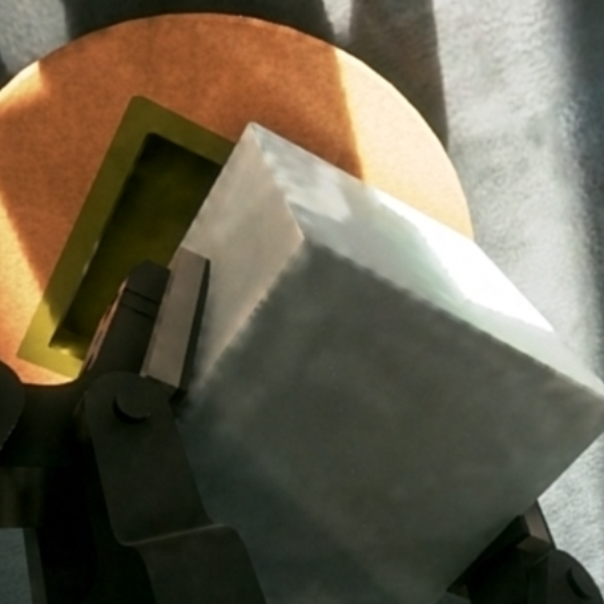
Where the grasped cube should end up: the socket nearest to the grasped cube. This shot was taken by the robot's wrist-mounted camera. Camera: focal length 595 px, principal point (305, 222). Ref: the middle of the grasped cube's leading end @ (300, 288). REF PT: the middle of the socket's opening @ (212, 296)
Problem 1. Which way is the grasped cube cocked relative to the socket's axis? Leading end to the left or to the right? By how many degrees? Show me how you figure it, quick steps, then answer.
Leading end at (300, 288)
50 mm back along its center line: (322, 414)
If it were straight, that would be at (315, 398)
The difference has a component of 8.5 px to the right
At about 5.04 px/mm, that's 8.5 / 5.04 = 1.7 mm
Its rear end leans asin(1.7 / 50) = 2° that way, so its leading end points to the left
Final answer: left, 2 degrees
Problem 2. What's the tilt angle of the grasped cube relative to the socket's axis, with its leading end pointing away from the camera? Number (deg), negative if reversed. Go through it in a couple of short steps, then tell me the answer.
Leading end at (300, 288)
50 mm back along its center line: (322, 414)
If it were straight, that would be at (315, 398)
The difference has a component of 16.4 px further from the camera
At about 4.31 px/mm, that's 16.4 / 4.31 = 3.8 mm
Its rear end leans asin(3.8 / 50) = 4° that way, so its leading end points nearer to the camera
Final answer: -4
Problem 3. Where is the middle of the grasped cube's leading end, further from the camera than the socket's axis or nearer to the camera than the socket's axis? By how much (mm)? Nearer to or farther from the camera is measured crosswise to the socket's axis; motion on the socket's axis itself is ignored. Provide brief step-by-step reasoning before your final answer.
Leading end at (300, 288), socket at (212, 296)
Gap along the axis ≈ 13.4 mm
Pushed straight in, it lands at (297, 269)
Its miss has a component of 28.4 px nearer to the camera
Scale that way ≈ 3.07 px/mm
Offset = 28.4 / 3.07 = 9.3 mm
Final answer: nearer, 9.3 mm
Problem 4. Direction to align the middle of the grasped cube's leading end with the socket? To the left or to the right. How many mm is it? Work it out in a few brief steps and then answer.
Leading end at (300, 288), socket at (212, 296)
Gap along the axis ≈ 13.4 mm
Pushed straight in, it lands at (297, 269)
Its miss has a component of 84.0 px to the right
Scale that way ≈ 3.38 px/mm
Offset = 84.0 / 3.38 = 24.9 mm
Final answer: left, 24.9 mm
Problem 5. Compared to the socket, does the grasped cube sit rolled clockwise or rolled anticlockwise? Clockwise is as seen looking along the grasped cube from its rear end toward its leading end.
clockwise
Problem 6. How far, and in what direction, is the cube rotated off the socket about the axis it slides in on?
2 degrees clockwise
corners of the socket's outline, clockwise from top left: (148, 128), (381, 244), (265, 434), (47, 346)
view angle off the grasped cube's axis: 30 degrees
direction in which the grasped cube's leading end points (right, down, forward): [-0.10, -0.40, 0.91]
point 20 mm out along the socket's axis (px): (206, 329)
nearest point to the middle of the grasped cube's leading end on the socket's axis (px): (208, 317)
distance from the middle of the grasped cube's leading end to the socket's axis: 26.5 mm
